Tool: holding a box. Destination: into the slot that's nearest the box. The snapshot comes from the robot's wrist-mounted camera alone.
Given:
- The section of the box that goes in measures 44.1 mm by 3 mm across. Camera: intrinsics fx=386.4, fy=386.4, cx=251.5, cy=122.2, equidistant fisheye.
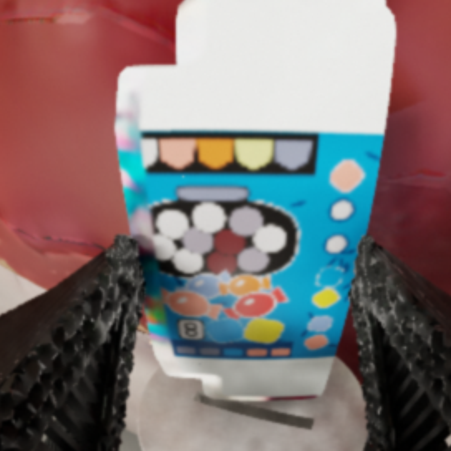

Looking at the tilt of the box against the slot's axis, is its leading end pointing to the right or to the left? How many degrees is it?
2.5° left

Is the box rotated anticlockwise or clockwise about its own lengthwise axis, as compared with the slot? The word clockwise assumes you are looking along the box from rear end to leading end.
anticlockwise

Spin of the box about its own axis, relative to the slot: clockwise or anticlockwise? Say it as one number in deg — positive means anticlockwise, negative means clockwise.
18.1

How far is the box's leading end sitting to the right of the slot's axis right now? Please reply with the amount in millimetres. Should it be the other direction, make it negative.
4.3

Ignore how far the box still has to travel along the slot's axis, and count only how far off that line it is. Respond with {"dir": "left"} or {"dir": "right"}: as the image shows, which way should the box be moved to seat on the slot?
{"dir": "left"}

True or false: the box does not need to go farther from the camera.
True

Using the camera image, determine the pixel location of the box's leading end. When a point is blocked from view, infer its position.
(263, 397)

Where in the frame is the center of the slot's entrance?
(252, 411)

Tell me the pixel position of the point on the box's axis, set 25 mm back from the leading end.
(267, 361)

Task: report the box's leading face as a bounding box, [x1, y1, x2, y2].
[209, 392, 317, 399]

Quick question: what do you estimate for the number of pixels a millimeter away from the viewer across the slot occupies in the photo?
2.2

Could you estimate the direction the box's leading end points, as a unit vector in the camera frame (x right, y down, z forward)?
[-0.03, 0.94, 0.33]

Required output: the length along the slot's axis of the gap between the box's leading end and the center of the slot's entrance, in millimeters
2.6

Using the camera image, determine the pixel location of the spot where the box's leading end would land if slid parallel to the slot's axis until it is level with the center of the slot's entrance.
(263, 400)
